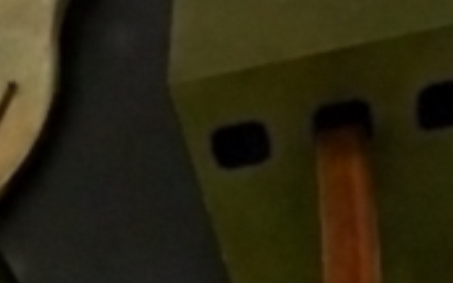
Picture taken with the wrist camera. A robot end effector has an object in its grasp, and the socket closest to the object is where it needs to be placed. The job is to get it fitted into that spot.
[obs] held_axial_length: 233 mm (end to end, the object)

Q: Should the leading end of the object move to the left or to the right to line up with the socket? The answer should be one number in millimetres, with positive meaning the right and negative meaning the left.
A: 0.3
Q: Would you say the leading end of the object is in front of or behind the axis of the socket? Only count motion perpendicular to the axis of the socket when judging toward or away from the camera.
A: Behind
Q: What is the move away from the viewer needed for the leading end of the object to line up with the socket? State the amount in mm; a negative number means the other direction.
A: -2.1
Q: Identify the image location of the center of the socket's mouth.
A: (342, 125)
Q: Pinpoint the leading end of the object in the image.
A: (341, 138)
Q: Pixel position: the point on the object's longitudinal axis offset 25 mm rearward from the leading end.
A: (346, 231)
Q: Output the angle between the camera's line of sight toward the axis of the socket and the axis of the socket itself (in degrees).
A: 35 degrees
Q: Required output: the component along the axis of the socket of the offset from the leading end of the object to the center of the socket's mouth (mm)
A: 0.6 mm
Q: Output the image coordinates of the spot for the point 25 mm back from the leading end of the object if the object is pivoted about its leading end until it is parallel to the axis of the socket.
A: (348, 229)
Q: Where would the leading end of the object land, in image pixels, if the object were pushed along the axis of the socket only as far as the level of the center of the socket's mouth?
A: (341, 136)
